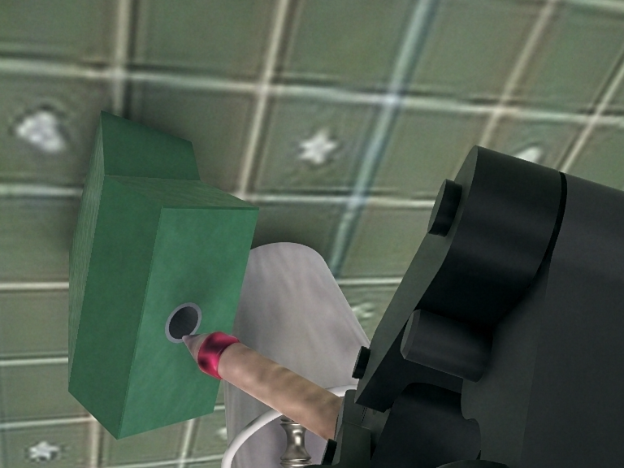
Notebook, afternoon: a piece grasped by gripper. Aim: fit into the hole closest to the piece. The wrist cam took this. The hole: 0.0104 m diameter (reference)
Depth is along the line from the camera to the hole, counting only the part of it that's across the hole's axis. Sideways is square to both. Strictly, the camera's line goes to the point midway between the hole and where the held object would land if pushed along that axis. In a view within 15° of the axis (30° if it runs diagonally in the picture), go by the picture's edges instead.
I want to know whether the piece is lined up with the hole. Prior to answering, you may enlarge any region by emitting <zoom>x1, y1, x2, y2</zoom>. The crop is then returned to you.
<zoom>140, 280, 290, 430</zoom>
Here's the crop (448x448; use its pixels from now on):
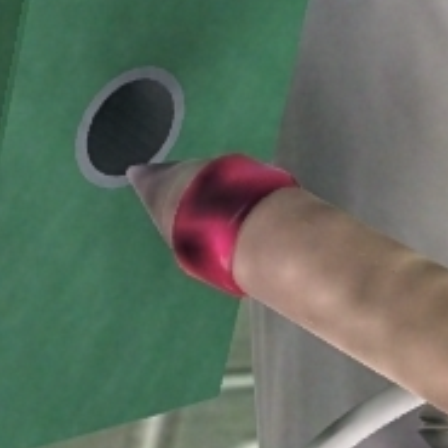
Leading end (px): [129, 170]
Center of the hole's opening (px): [131, 127]
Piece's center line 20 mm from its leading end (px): [277, 251]
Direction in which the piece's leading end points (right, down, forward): [-0.79, -0.29, 0.55]
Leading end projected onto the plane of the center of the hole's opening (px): [112, 157]
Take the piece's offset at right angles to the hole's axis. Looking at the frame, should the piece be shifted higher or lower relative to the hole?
Higher
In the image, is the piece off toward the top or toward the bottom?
Bottom
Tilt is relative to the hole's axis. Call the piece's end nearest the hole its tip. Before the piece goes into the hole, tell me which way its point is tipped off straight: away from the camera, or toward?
Toward
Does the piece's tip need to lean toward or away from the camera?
It needs to lean away from the camera.
